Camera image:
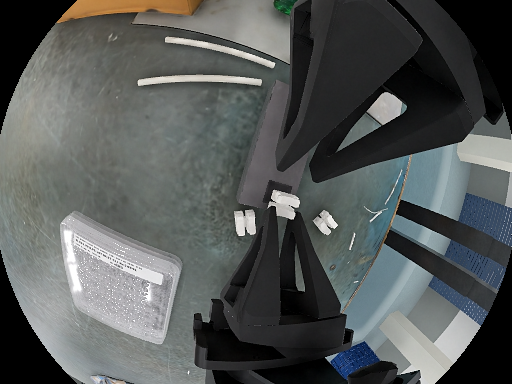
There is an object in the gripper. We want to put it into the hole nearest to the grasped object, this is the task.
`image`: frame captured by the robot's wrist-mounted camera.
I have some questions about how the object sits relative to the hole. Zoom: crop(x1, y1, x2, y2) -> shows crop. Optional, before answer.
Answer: crop(220, 160, 320, 260)
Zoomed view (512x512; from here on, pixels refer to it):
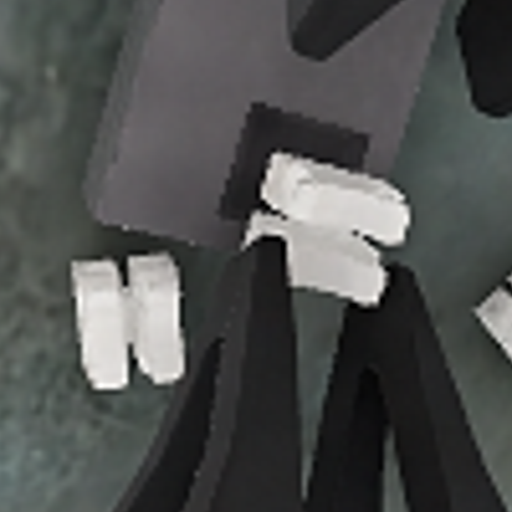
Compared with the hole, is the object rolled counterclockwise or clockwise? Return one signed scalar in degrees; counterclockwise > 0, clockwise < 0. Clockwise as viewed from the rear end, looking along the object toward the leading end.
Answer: 0
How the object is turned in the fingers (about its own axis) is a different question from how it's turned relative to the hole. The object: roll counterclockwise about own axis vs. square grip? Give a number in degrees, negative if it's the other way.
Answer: 0
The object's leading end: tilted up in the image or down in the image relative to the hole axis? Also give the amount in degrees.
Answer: 1° up
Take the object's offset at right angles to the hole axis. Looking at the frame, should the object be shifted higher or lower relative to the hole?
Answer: Higher
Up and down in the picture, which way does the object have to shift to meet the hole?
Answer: Up
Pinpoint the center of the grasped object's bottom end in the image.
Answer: (312, 216)
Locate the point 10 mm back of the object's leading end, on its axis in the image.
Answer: (333, 237)
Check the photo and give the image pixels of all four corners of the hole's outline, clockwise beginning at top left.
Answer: (251, 101), (372, 135), (335, 244), (215, 216)
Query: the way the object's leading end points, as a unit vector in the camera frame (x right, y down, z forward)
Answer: [-0.19, -0.25, 0.95]
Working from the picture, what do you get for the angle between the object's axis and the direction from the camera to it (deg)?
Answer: 26
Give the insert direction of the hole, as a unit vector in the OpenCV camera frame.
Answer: [-0.20, -0.23, 0.95]
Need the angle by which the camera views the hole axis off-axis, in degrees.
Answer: 23
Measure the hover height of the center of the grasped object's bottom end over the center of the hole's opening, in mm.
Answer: 2.6
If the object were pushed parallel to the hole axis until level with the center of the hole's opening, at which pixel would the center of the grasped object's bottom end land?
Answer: (306, 212)
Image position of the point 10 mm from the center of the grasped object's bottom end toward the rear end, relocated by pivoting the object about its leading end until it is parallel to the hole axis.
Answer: (334, 236)
